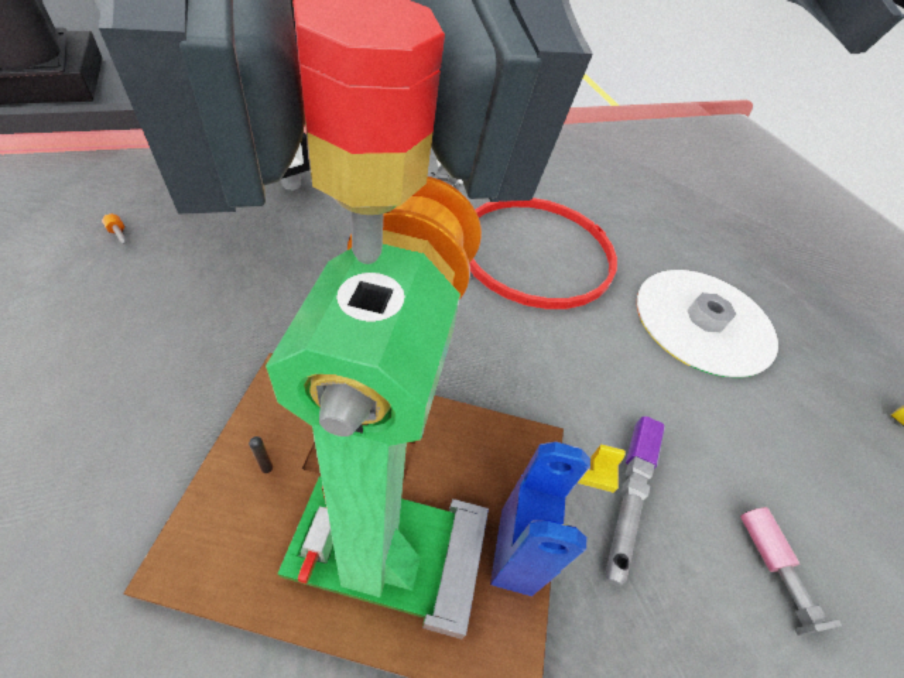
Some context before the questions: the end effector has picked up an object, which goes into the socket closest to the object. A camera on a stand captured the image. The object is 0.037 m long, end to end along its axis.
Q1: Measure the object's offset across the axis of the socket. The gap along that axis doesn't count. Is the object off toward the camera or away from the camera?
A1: toward the camera

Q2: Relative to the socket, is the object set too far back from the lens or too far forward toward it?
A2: Too far forward toward the lens, 3 mm.

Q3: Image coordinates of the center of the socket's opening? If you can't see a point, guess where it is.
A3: (370, 296)

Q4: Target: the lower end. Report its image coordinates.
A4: (367, 257)

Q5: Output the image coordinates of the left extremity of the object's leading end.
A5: (353, 257)

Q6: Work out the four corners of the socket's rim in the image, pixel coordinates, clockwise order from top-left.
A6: (360, 280), (392, 288), (381, 312), (348, 303)

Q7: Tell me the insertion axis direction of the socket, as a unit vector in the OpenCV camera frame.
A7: [-0.12, 0.62, 0.77]

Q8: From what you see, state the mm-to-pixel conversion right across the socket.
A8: 5.1

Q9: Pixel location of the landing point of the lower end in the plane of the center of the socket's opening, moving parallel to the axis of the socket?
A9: (368, 306)

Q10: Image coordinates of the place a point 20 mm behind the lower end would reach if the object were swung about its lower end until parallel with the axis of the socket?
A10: (364, 150)
